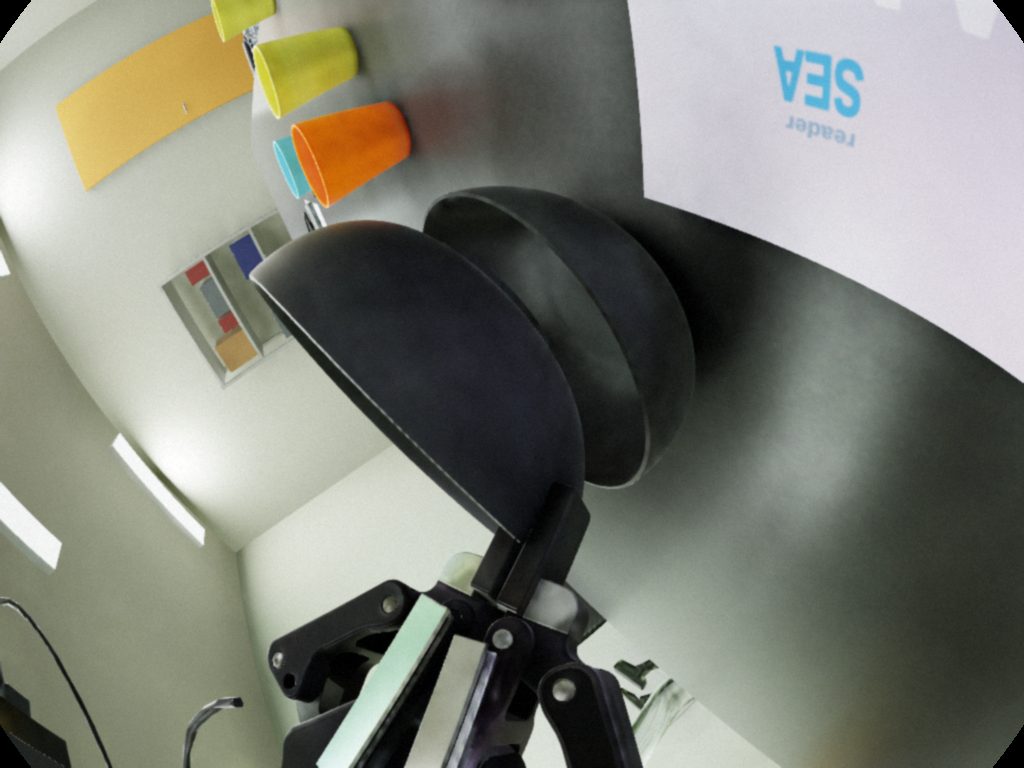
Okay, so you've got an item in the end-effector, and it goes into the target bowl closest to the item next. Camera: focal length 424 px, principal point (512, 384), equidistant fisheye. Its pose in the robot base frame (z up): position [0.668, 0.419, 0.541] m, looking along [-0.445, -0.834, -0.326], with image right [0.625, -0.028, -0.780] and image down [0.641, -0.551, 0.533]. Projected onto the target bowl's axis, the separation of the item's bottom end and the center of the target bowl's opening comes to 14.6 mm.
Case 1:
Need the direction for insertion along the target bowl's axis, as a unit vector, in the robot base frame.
[0.00, 0.00, -1.00]

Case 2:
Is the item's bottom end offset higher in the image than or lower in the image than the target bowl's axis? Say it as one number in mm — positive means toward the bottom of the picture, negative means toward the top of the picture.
-22.7

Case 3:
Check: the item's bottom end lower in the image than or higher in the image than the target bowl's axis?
Higher

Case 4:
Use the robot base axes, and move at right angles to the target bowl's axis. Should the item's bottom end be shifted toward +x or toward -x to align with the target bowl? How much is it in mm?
+x, 10.0 mm

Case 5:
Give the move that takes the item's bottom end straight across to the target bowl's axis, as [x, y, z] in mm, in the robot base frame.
[10.0, -25.6, 0.0]

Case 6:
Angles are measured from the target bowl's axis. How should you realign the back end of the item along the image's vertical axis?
Tilt it up

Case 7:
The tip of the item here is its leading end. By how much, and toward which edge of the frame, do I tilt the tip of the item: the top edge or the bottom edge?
12.2° toward the bottom edge

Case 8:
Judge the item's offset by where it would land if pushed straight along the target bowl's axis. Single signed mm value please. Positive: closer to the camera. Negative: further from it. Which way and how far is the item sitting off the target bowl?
15.4

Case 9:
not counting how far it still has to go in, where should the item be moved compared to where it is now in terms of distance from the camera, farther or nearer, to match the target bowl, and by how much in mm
farther, 15.4 mm

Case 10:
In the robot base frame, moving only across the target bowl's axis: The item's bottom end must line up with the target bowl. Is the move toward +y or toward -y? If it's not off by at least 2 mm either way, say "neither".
-y

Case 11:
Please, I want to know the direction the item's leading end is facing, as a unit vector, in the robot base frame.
[-0.19, 0.10, -0.98]

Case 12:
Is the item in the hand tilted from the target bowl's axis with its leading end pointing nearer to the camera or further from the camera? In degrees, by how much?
Further, 1.2 degrees
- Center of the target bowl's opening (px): (517, 353)
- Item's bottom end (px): (477, 322)
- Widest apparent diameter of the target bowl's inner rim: 334 px
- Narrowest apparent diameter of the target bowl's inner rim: 139 px
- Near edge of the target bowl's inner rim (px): (605, 314)
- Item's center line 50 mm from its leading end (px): (399, 400)
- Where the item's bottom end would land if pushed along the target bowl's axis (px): (503, 307)
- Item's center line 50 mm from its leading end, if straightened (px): (383, 381)
